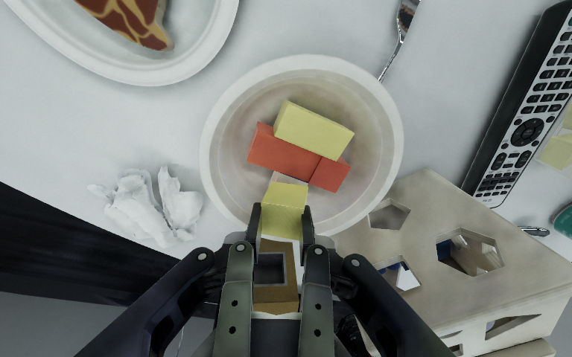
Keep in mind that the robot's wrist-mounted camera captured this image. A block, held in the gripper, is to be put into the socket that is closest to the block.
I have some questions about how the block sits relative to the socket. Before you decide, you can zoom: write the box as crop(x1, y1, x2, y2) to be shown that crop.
crop(210, 150, 350, 290)
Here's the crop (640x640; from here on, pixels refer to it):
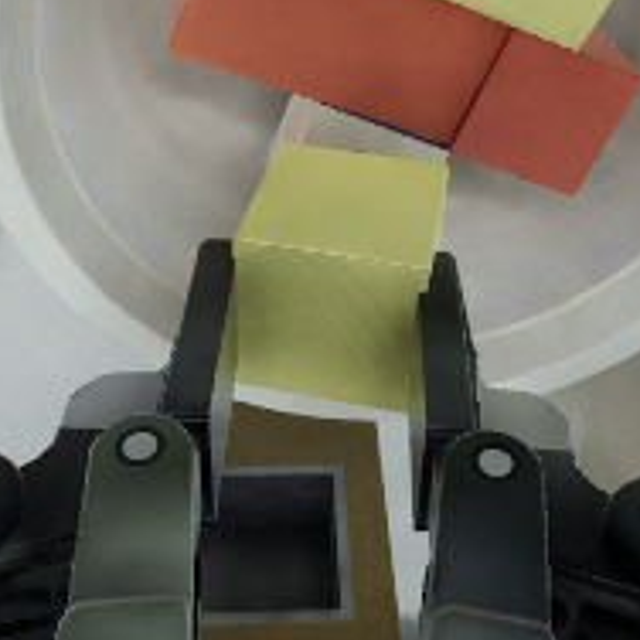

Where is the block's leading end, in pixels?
[339, 338]

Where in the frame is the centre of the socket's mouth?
[260, 538]

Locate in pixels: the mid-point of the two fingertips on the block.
[328, 293]

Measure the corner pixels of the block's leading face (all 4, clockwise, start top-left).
[279, 273], [432, 298], [412, 417], [233, 384]

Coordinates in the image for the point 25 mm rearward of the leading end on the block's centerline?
[346, 223]

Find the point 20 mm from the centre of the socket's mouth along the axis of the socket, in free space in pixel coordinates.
[260, 474]

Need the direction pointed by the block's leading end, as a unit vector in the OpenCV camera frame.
[-0.05, 0.87, 0.50]

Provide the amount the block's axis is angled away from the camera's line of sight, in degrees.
47.3°

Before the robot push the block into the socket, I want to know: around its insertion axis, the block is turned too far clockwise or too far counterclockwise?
Too far clockwise

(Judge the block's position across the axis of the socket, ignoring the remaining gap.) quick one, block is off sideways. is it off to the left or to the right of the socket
to the right

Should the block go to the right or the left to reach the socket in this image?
The left

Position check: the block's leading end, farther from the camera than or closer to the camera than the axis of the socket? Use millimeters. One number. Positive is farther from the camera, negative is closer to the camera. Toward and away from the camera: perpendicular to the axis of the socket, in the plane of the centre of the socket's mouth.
-0.3

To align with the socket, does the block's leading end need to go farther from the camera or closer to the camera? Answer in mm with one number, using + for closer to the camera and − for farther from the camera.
-0.3

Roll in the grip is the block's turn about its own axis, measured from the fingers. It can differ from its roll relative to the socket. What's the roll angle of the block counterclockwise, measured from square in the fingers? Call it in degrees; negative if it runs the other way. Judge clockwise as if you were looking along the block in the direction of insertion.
-10.0

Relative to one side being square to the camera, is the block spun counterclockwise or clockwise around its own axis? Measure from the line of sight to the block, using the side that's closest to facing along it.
Clockwise
